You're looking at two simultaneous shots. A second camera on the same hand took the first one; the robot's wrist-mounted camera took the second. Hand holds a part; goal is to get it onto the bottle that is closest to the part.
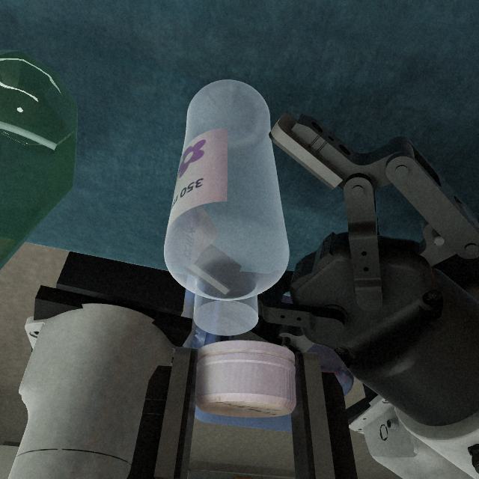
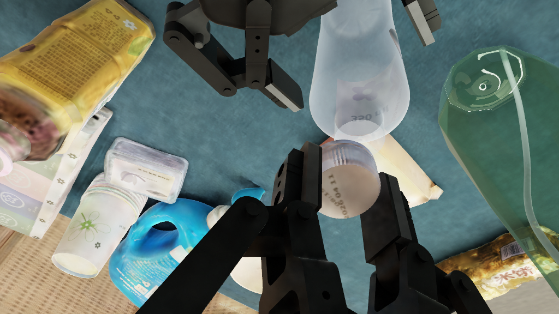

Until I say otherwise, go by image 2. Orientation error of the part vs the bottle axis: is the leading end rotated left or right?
left

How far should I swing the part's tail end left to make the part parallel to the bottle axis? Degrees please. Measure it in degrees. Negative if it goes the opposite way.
8

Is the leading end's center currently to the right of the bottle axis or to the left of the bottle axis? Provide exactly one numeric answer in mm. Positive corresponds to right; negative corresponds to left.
-10.0

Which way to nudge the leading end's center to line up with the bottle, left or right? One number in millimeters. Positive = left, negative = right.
-10.0

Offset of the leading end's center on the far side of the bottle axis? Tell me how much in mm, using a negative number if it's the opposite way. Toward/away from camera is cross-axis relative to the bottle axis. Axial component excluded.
2.1

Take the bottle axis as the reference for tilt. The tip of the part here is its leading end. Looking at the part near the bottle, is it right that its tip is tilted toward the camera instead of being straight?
No

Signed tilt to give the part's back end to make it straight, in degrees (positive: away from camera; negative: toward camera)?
+9°
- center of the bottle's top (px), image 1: (225,319)
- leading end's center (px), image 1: (245,355)
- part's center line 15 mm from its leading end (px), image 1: (244,402)
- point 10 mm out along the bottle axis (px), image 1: (225,342)
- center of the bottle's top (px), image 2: (359,140)
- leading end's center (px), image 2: (339,169)
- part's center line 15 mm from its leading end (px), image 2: (344,188)
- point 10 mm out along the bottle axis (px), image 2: (360,153)
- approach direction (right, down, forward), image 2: [0.11, -0.66, 0.74]
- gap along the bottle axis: 18.8 mm
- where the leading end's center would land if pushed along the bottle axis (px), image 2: (339,144)
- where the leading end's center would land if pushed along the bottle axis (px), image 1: (245,308)

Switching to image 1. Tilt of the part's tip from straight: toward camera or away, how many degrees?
Toward, 11°

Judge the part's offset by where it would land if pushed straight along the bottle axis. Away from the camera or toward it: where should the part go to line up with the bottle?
Away from it

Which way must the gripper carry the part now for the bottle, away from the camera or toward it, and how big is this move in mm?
Away from the camera, 7.0 mm.
